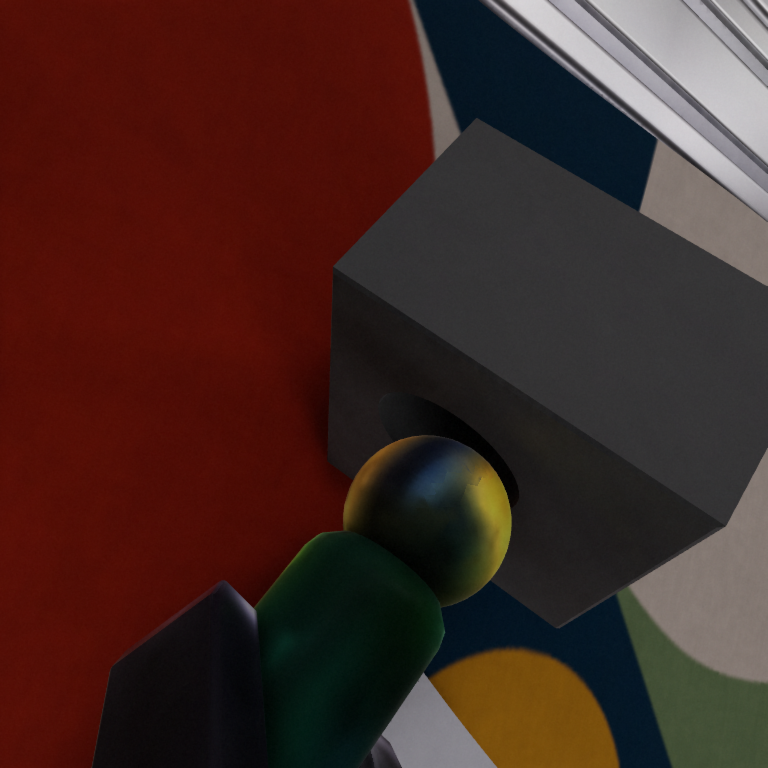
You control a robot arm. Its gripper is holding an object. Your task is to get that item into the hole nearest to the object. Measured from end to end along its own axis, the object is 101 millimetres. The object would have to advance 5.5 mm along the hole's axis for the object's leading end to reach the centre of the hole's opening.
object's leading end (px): x=473, y=457
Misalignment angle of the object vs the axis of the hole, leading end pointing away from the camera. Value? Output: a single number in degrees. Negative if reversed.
-0.8
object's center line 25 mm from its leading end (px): x=380, y=583
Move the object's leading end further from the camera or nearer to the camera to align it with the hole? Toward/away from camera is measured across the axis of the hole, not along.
further
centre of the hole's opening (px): x=446, y=453
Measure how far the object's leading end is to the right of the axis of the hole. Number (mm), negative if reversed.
+4.1
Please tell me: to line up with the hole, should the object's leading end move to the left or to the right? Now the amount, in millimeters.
4.1 mm left
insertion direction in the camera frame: [0.59, -0.70, 0.41]
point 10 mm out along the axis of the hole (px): x=415, y=494
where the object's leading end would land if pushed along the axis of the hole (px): x=491, y=432
